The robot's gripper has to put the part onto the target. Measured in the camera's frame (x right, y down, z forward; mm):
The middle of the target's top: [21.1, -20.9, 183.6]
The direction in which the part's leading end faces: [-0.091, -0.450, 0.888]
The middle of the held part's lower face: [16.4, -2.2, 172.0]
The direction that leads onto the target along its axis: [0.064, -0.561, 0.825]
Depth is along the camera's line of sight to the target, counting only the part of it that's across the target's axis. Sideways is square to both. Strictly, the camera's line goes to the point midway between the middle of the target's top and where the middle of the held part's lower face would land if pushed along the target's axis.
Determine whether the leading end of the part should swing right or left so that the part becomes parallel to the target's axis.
right

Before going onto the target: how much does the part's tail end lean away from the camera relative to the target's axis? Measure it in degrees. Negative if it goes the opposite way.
-7

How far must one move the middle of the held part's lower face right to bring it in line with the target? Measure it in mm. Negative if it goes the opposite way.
4.2

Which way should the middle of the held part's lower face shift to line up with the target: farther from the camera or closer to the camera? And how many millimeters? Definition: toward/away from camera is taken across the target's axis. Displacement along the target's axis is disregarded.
closer, 8.6 mm
